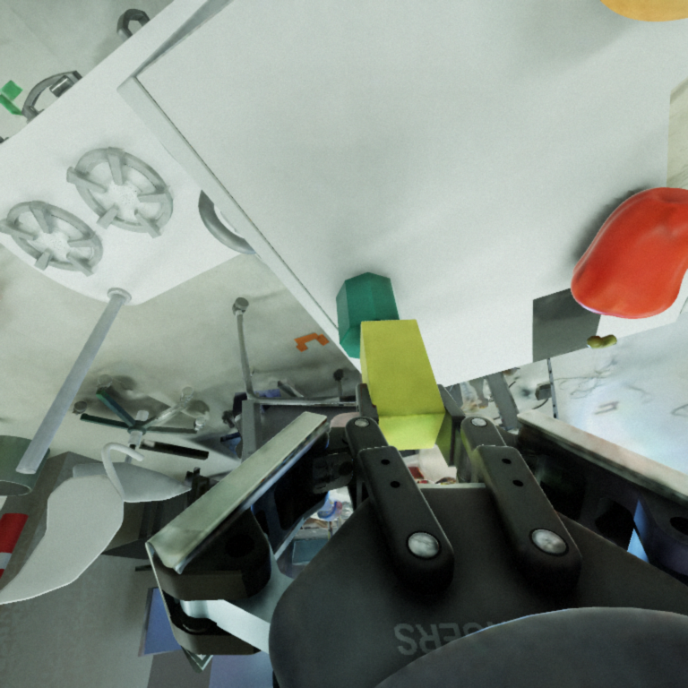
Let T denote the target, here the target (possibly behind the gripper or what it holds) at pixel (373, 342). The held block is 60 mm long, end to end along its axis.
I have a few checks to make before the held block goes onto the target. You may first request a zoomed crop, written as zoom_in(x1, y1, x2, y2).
zoom_in(290, 280, 510, 500)
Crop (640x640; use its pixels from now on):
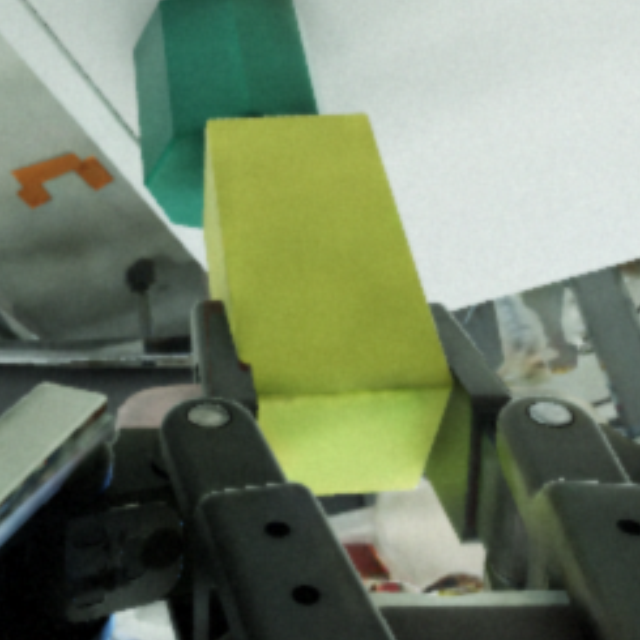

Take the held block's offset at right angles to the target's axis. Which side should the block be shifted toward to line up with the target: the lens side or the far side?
the far side

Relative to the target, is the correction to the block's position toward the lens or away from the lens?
Away from the lens

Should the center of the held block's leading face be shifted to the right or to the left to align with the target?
Left

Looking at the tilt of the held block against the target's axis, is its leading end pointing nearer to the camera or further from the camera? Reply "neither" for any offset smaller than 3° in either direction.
Further

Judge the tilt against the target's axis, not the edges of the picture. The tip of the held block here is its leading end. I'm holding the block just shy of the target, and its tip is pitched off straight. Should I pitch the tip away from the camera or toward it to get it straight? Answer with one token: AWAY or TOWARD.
TOWARD

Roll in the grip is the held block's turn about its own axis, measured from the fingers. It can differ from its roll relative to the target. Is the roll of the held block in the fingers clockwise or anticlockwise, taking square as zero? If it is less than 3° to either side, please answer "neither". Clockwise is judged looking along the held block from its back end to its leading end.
neither

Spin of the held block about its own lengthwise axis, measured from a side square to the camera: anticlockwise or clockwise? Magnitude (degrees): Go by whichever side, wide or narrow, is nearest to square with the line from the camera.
Clockwise, 13°
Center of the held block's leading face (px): (280, 172)
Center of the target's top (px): (243, 180)
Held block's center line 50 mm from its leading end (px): (326, 392)
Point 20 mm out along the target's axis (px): (256, 264)
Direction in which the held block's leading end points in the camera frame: [-0.05, -0.70, 0.71]
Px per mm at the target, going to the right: 5.0
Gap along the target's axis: 4.1 mm
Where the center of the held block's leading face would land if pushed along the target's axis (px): (277, 156)
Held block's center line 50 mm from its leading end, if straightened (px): (326, 413)
